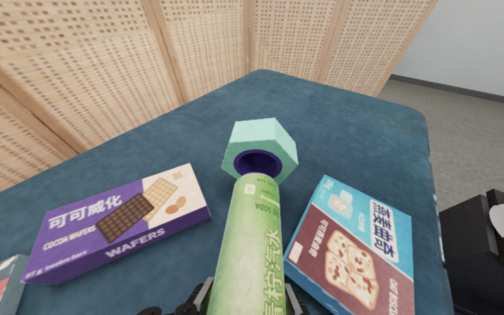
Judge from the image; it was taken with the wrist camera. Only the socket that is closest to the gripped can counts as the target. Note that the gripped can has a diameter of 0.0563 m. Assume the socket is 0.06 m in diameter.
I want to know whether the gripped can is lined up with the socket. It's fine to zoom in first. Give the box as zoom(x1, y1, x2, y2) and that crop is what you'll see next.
zoom(90, 15, 390, 315)
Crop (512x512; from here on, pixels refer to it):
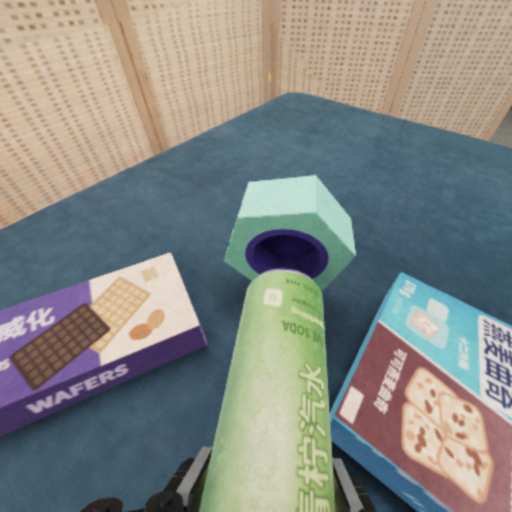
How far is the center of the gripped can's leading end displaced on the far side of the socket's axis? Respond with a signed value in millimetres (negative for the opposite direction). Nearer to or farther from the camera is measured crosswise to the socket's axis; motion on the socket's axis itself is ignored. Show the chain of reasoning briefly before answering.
Leading end at [284, 290], socket at [286, 259]
Gap along the axis ≈ 36.1 mm
Pushed straight in, it lands at [288, 254]
Its miss has a component of 5.0 px nearer to the camera
Scale that way ≈ 0.74 px/mm
Offset = 5.0 / 0.74 = 6.8 mm
=> -6.8
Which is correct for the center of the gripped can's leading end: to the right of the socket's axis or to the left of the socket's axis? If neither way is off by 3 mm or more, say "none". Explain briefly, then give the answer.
Leading end at [284, 290], socket at [286, 259]
Gap along the axis ≈ 36.1 mm
Pushed straight in, it lands at [288, 254]
Its miss has a component of 1.4 px to the right
Scale that way ≈ 1.15 px/mm
Offset = 1.4 / 1.15 = 1.2 mm
=> none
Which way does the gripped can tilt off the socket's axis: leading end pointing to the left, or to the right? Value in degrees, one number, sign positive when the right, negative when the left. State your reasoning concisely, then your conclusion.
Leading end at [284, 290]
50 mm back along its center line: [279, 353]
If it were straight, that would be at [278, 357]
The difference has a component of 1.0 px to the right
At about 1.6 px/mm, that's 1.0 / 1.6 = 0.6 mm
Its back end leans asin(0.6 / 50) = 1° that way, so its leading end points to the left
=> -1
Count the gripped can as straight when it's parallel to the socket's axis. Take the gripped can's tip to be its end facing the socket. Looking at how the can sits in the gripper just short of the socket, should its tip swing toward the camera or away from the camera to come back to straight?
Its tip should swing 6° toward the camera.
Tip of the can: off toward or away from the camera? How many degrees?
Away, 6°
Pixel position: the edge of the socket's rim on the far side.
[284, 278]
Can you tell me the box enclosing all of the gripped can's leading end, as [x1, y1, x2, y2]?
[252, 267, 317, 309]
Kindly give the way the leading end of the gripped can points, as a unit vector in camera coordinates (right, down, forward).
[0.08, -0.65, 0.75]
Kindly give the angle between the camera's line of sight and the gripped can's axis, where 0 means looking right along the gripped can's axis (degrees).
51
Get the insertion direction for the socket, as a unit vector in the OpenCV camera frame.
[0.10, -0.73, 0.67]
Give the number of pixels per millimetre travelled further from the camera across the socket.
0.7
